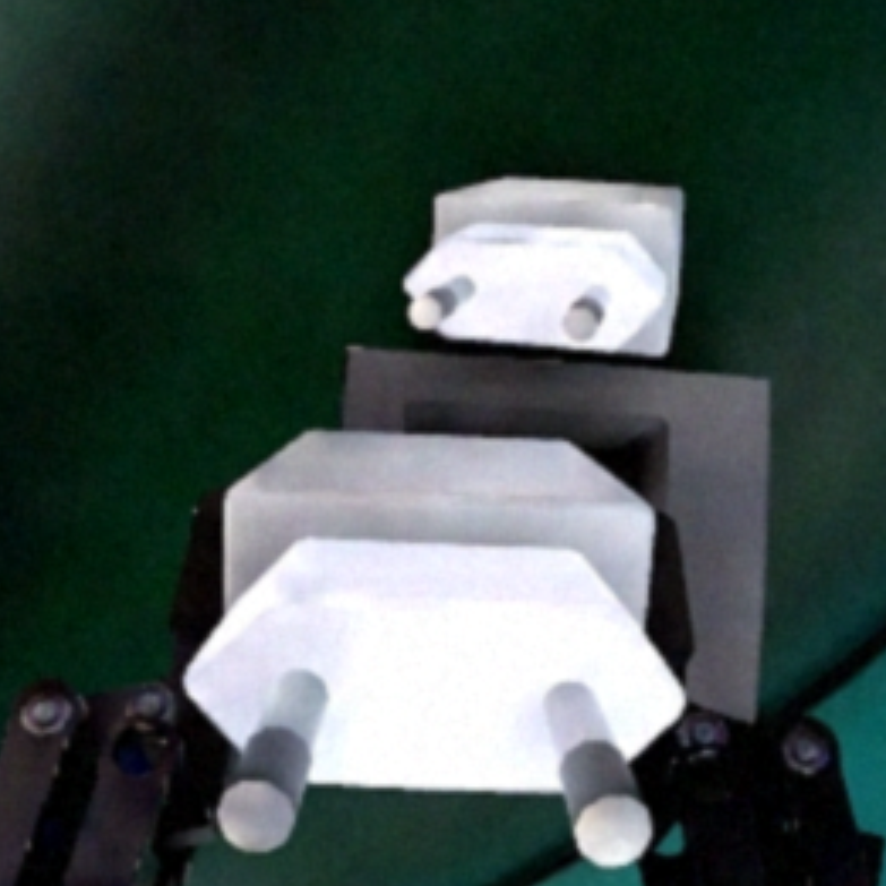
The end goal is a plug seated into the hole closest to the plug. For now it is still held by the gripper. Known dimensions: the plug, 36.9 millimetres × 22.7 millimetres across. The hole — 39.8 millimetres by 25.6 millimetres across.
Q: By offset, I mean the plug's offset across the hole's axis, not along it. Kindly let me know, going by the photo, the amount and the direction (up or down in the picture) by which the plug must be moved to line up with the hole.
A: Up, 3.7 mm

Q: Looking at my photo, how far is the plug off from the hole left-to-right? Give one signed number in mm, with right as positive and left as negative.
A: -14.6 mm

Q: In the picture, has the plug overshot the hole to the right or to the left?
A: It has overshot to the left.

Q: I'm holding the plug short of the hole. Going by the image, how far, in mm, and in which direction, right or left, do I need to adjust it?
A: 14.6 mm, right

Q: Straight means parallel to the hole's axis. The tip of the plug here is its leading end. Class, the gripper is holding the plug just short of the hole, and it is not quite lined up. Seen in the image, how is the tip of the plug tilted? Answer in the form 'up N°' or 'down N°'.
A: up 14°

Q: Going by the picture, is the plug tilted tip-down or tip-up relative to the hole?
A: tip-up

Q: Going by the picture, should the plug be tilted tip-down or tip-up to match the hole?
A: tip-down
